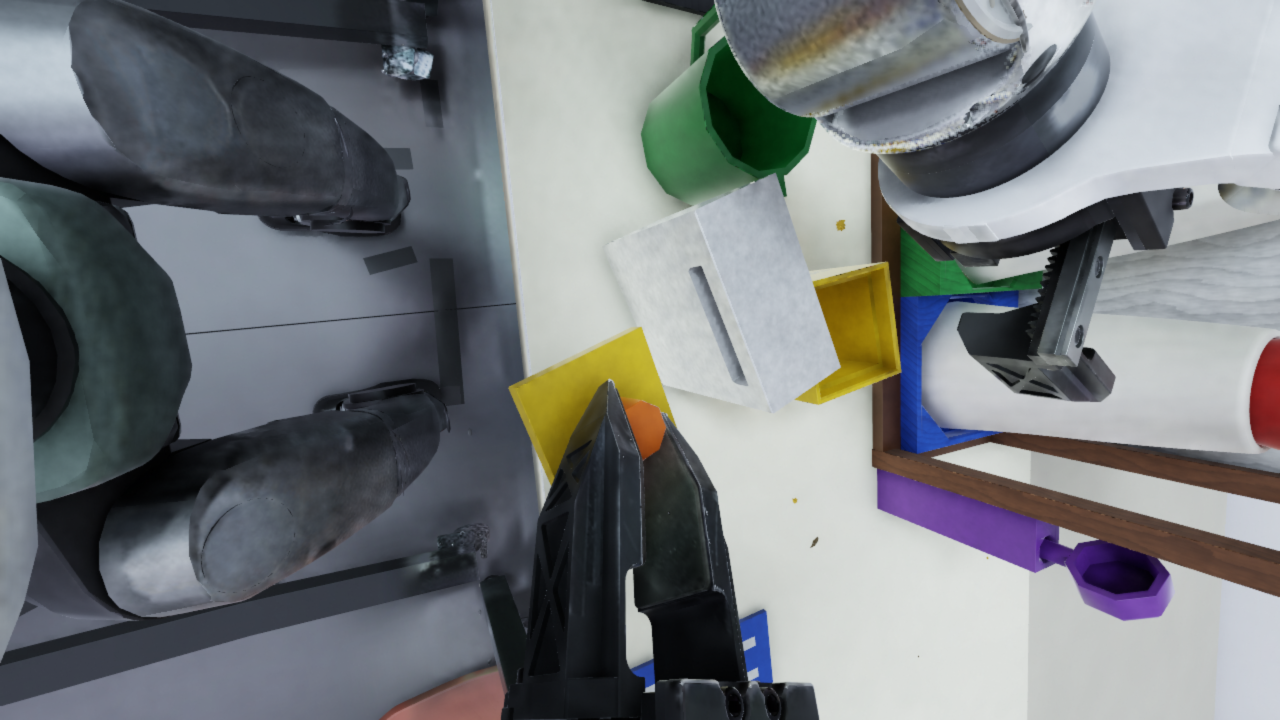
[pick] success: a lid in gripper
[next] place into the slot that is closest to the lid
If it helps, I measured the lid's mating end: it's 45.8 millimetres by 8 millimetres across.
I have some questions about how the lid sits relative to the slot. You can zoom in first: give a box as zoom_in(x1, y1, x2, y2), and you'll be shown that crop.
zoom_in(490, 180, 870, 560)
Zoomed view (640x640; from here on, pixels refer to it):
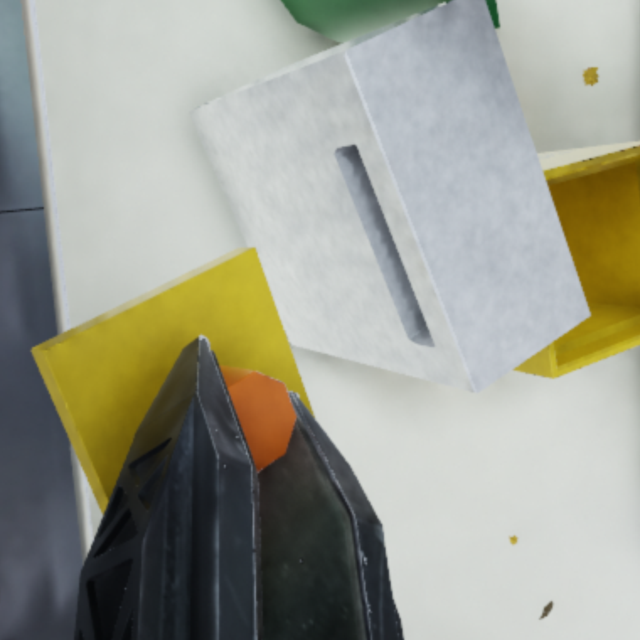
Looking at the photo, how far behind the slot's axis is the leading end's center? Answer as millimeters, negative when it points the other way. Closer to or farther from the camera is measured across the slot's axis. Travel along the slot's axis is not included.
0
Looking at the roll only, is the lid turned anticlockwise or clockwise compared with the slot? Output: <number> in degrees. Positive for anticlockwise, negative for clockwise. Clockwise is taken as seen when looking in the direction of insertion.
-1.4
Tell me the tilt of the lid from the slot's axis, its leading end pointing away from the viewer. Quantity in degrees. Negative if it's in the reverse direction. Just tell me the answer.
+10.5
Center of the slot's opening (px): [384, 249]
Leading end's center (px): [281, 352]
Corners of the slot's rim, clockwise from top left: [331, 148], [356, 144], [436, 347], [409, 342]
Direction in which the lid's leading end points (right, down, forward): [0.76, -0.41, 0.50]
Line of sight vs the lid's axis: 59.8 degrees
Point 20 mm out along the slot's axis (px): [310, 292]
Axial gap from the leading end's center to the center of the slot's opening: 32 mm
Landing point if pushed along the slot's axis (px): [403, 279]
